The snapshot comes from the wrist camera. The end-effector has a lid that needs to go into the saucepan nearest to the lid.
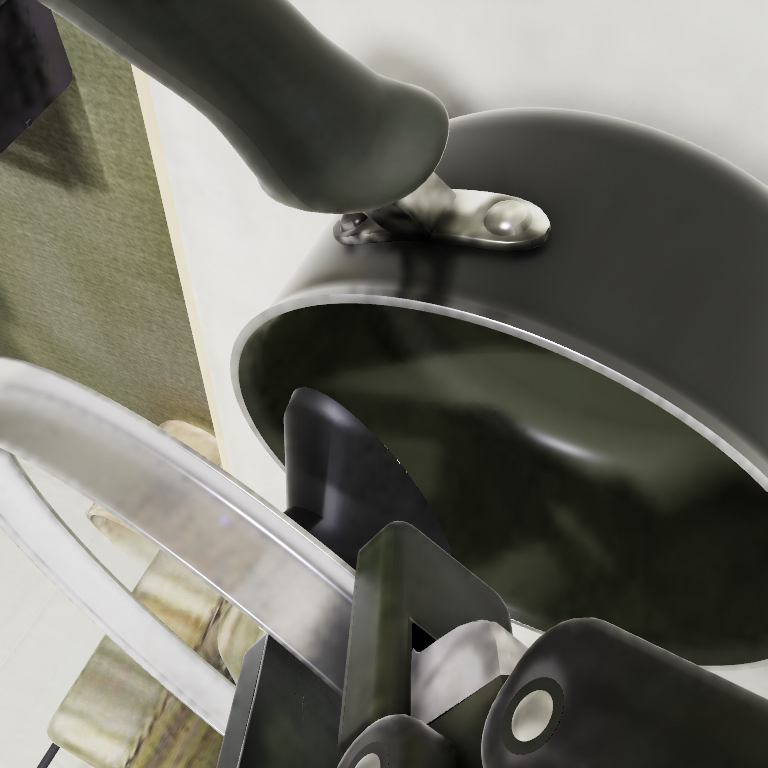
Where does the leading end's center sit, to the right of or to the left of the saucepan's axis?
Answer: left
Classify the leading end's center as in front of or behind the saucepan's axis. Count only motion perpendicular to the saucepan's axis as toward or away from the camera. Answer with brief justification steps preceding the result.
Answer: Leading end at (380,486), saucepan at (496,512)
Gap along the axis ≈ 13.2 mm
Pushed straight in, it lands at (406,439)
Its miss has a component of 23.2 px toward the viewer
Scale that way ≈ 1.74 px/mm
Offset = 23.2 / 1.74 = 13.3 mm
Answer: in front
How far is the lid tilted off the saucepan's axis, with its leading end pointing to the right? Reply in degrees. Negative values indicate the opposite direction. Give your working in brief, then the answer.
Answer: Leading end at (380,486)
50 mm back along its center line: (234,670)
If it were straight, that would be at (265,693)
The difference has a component of 37.5 px to the left
At about 5.05 px/mm, that's 37.5 / 5.05 = 7.4 mm
Its back end leans asin(7.4 / 50) = 9° that way, so its leading end points to the right
Answer: 9
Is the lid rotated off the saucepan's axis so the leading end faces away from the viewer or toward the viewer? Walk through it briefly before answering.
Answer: If it were straight, the lid would be seen about 69° from end-on
It's seen about 67° from end-on
Its back end leans 69 - 67 = 2° toward the viewer, so its leading end points away from the viewer
Answer: away
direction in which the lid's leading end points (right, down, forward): [0.57, -0.67, 0.47]
